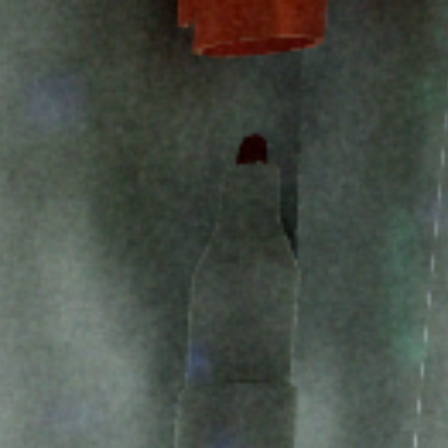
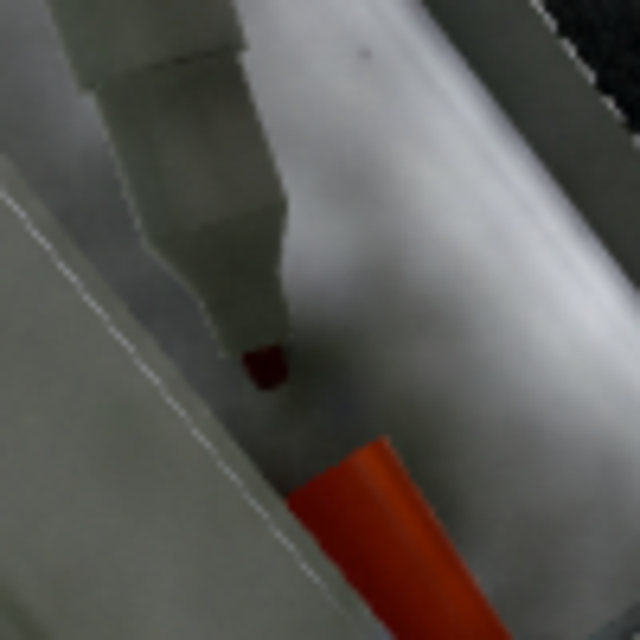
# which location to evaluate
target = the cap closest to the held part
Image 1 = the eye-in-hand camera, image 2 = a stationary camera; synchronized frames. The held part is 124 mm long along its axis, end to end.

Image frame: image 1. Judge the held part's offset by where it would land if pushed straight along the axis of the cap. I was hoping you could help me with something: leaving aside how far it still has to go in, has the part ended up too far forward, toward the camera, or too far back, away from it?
forward
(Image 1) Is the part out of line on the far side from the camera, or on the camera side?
On the camera side, 2.0 mm.
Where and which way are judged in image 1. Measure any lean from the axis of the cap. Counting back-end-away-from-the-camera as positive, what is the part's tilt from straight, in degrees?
-16 degrees
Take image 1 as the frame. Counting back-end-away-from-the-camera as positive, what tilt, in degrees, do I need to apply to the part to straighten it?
16 degrees
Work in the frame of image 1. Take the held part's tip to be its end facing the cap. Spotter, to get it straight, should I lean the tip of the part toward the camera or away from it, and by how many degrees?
Toward the camera, 16°
